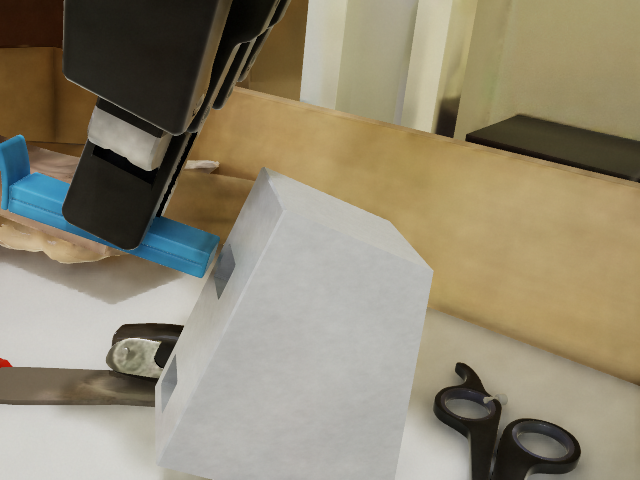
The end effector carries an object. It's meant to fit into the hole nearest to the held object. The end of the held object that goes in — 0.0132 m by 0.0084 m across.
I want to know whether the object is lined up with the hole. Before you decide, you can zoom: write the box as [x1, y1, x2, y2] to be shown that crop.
[120, 200, 240, 320]
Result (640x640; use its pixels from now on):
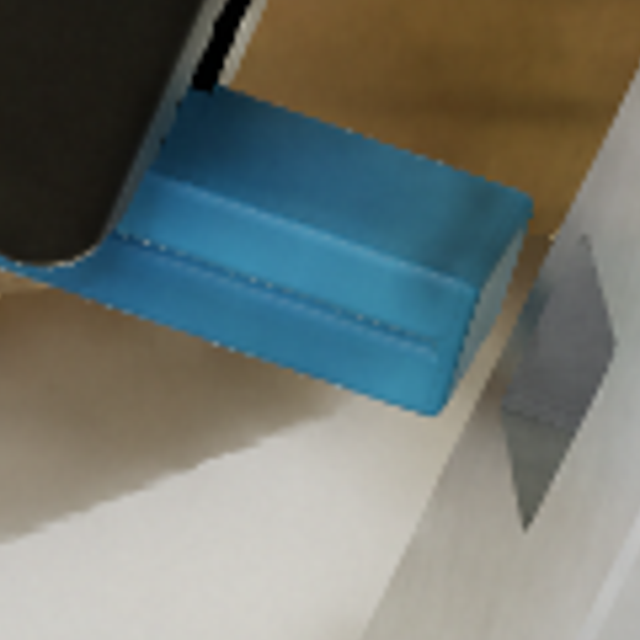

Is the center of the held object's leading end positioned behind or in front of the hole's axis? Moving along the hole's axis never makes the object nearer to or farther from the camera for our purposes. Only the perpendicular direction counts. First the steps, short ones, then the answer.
Leading end at [489, 307], hole at [555, 377]
Gap along the axis ≈ 2.9 mm
Pushed straight in, it lands at [540, 326]
Its miss has a component of 32.6 px away from the viewer
Scale that way ≈ 4.83 px/mm
Offset = 32.6 / 4.83 = 6.7 mm
=> behind

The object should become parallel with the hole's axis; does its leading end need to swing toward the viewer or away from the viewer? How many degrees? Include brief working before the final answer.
If it were straight, the object would be seen about 77° from end-on
It's seen about 95° from end-on
Its rear end leans 95 - 77 = 18° away from the viewer, so its leading end points toward the viewer
=> 18 degrees away

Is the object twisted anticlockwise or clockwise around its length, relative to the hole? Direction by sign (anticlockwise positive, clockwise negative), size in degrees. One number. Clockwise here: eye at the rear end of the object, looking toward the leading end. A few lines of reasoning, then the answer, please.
Across its leading end, its midline runs from [467, 374] to [511, 239]
Matched to the hole, that would run from [465, 377] to [513, 236]
So it's rolled about 7° clockwise
=> -7

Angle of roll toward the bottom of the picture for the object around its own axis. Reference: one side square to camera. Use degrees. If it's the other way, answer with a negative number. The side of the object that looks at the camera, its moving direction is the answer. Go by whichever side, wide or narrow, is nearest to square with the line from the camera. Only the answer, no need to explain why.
27
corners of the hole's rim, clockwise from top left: [585, 226], [618, 349], [524, 539], [498, 403]
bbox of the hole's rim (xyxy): [498, 226, 618, 539]
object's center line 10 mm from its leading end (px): [306, 240]
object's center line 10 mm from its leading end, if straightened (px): [307, 239]
